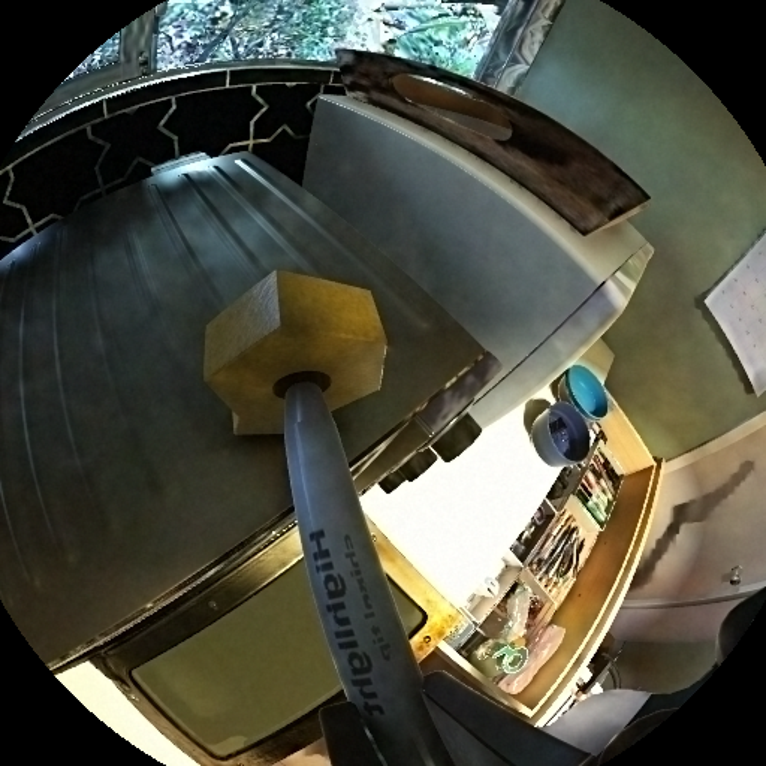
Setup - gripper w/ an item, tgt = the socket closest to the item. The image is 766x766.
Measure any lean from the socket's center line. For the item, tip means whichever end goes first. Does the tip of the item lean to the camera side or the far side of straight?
It leans to the far side, by 12.4°.
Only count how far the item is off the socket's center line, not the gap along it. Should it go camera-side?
No.
